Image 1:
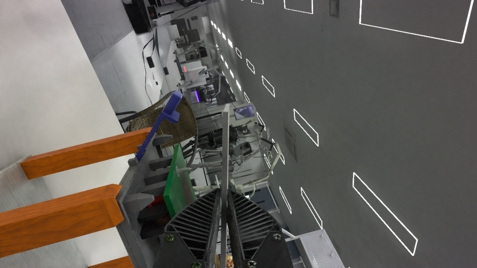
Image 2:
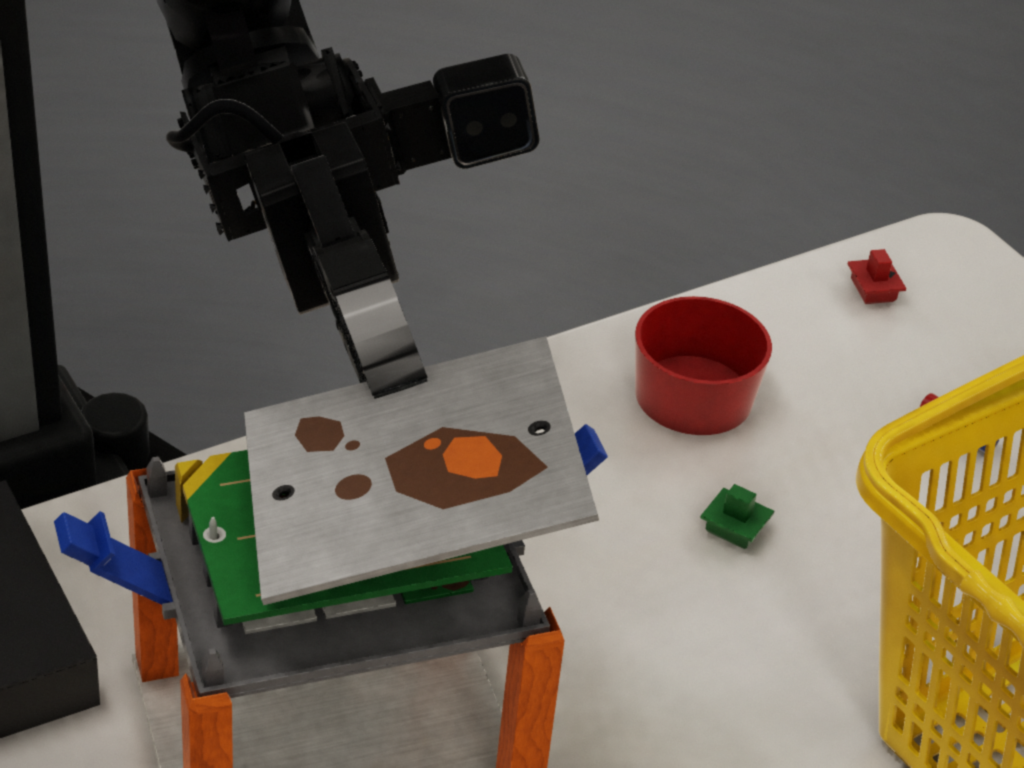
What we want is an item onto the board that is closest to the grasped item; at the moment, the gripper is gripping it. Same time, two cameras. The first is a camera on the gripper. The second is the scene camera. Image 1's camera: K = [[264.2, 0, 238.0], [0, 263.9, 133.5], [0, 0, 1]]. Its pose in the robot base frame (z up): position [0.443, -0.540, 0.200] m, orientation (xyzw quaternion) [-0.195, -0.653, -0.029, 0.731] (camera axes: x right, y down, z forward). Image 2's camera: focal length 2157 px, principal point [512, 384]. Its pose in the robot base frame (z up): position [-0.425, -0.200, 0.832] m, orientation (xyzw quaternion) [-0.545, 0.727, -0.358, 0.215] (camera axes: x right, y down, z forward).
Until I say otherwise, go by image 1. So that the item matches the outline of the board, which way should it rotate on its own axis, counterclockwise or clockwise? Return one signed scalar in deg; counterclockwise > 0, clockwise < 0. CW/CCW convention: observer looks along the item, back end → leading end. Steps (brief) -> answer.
Across its leading end, its midline runs from [222, 252] to [224, 106]
Matched to the board, that would run from [222, 245] to [224, 108]
So it's rolled about 9° clockwise
Final answer: +9
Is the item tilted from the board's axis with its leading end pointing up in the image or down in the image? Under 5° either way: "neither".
up
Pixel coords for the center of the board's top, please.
[195, 226]
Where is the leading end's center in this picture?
[223, 183]
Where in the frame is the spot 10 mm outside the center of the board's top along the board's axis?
[206, 223]
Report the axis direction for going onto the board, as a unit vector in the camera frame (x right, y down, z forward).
[-0.97, 0.25, -0.07]
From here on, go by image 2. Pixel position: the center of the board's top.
[341, 512]
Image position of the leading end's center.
[413, 466]
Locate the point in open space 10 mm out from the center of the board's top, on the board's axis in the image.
[341, 496]
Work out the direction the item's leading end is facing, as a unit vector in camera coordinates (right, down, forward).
[0.19, 0.77, 0.61]
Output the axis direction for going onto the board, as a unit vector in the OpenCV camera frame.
[-0.08, 0.76, 0.65]
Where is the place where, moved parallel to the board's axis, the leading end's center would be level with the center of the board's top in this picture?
[409, 523]
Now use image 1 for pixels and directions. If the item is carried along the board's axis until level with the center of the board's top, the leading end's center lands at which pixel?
[187, 192]
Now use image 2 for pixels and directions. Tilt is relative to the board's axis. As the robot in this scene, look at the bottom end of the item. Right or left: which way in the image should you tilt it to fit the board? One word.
left
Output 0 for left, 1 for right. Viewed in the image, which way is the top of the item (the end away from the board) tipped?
0
